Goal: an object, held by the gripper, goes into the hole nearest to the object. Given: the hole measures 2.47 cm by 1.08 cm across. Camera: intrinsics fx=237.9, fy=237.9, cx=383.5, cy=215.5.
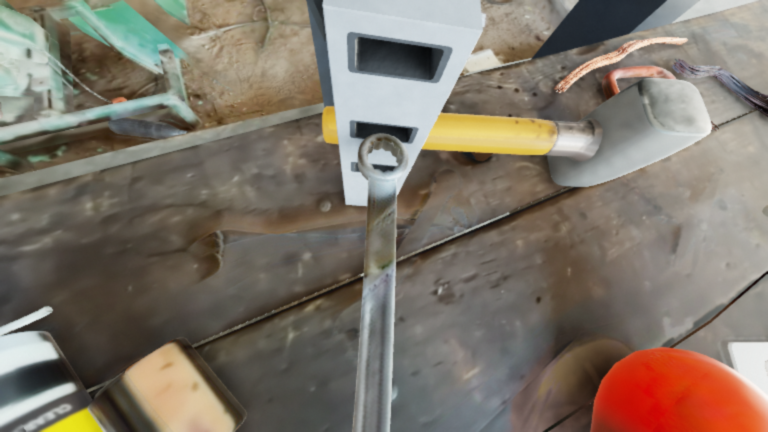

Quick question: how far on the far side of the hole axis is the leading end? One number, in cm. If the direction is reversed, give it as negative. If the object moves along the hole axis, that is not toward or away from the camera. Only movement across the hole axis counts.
0.4
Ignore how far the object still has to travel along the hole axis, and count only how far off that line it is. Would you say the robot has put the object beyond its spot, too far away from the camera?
Yes
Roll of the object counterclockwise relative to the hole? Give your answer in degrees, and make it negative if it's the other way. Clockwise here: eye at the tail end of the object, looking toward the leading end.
-1
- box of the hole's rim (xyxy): [354, 122, 413, 142]
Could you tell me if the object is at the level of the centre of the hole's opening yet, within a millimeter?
yes
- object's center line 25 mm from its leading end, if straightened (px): [380, 189]
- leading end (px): [383, 137]
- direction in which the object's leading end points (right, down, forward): [0.05, -0.96, 0.28]
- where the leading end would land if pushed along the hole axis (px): [383, 137]
